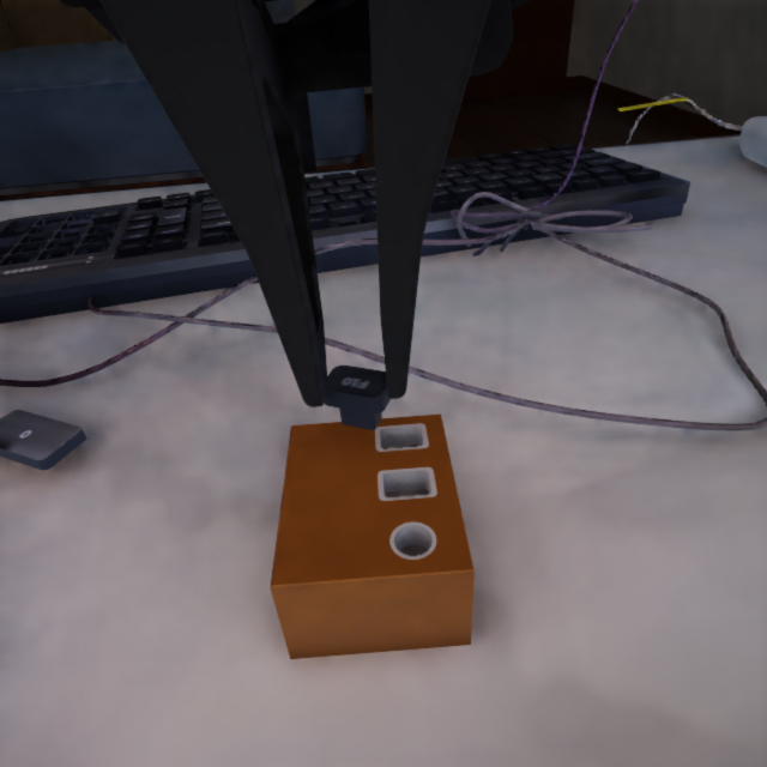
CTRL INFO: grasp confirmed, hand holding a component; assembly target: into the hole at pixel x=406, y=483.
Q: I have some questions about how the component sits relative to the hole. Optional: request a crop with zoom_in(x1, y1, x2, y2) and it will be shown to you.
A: zoom_in(280, 360, 490, 570)
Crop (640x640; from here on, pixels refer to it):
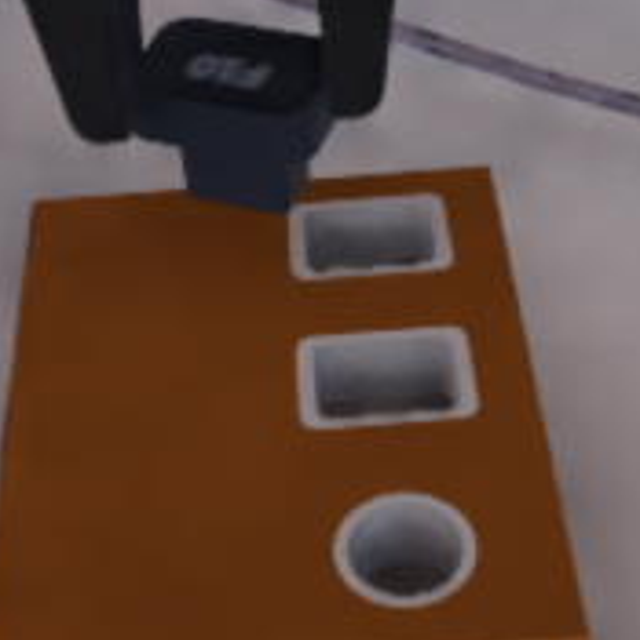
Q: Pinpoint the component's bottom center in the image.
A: [249, 183]
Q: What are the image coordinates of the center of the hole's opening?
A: [385, 376]
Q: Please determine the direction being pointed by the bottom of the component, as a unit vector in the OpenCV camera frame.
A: [0.08, 0.80, 0.60]
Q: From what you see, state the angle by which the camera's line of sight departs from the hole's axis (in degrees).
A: 45
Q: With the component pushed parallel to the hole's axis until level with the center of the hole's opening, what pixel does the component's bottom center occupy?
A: [268, 372]
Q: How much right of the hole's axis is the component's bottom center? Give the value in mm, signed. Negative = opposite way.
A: -10
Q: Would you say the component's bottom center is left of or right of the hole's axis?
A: left
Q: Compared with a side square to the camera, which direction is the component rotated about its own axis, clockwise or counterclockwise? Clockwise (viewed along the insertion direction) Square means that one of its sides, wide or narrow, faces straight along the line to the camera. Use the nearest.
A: clockwise
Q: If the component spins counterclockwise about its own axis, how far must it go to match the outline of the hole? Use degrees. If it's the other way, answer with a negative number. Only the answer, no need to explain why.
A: 24
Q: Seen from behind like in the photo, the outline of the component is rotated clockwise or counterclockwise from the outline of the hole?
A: clockwise
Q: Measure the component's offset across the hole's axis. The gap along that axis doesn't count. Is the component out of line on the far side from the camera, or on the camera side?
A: On the far side from the camera, 1 mm.
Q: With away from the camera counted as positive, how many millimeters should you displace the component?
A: -1 mm
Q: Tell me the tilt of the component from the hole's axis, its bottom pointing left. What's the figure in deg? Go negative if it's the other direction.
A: -1
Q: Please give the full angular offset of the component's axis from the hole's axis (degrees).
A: 2
